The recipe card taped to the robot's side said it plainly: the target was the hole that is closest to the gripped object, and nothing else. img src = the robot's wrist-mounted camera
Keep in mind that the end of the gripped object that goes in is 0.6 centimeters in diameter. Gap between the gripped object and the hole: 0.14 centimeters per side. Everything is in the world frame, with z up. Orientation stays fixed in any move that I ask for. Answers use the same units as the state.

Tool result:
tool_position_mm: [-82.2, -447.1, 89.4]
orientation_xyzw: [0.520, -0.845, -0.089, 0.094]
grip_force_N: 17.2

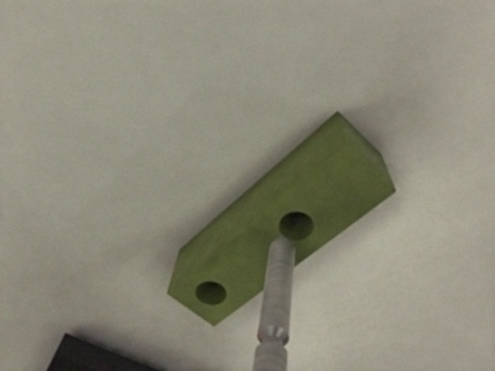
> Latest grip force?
17.2 N
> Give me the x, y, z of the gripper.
[-82.2, -447.1, 89.4]
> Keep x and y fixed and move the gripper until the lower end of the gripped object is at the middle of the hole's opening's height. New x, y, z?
[-82.2, -447.1, 82.7]
